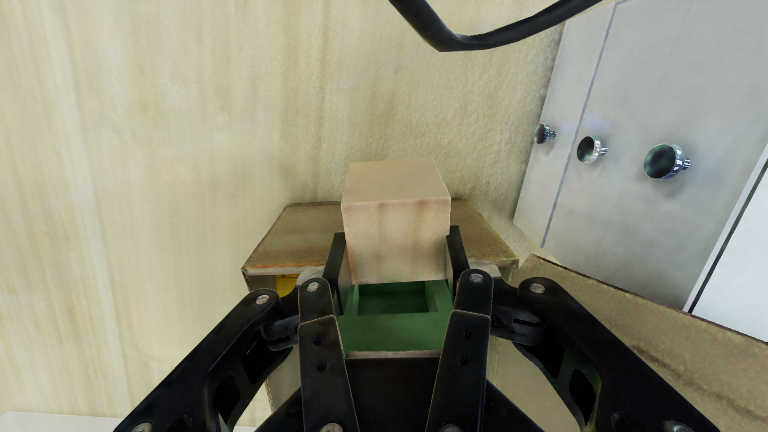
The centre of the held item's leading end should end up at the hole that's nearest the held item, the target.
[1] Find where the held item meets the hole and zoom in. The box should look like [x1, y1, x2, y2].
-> [270, 120, 530, 380]
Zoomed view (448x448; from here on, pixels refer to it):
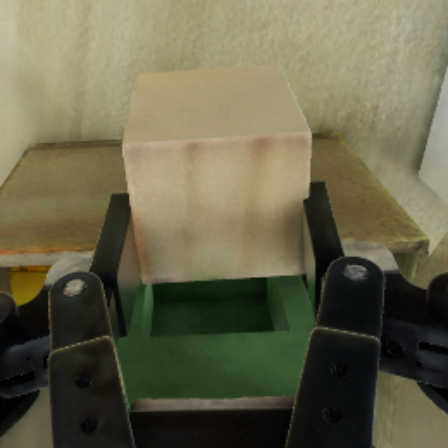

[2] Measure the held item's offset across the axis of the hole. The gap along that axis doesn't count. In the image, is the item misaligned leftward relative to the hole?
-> No

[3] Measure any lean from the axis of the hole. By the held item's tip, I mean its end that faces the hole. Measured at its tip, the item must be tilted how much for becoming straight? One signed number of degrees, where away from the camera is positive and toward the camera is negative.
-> -8°

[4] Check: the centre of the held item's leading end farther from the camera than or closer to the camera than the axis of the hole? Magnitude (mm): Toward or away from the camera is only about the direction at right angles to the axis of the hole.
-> closer, 11.7 mm

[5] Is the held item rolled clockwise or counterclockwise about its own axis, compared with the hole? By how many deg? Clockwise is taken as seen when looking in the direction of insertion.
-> 0°
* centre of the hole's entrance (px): (211, 288)
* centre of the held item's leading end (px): (218, 228)
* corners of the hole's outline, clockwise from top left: (149, 255), (267, 249), (290, 330), (139, 337)
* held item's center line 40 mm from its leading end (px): (212, 117)
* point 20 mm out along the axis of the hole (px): (209, 240)

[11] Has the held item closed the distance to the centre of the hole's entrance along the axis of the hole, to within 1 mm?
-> no
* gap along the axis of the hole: 30.7 mm
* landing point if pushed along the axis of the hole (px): (220, 306)
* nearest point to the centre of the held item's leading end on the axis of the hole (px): (209, 213)
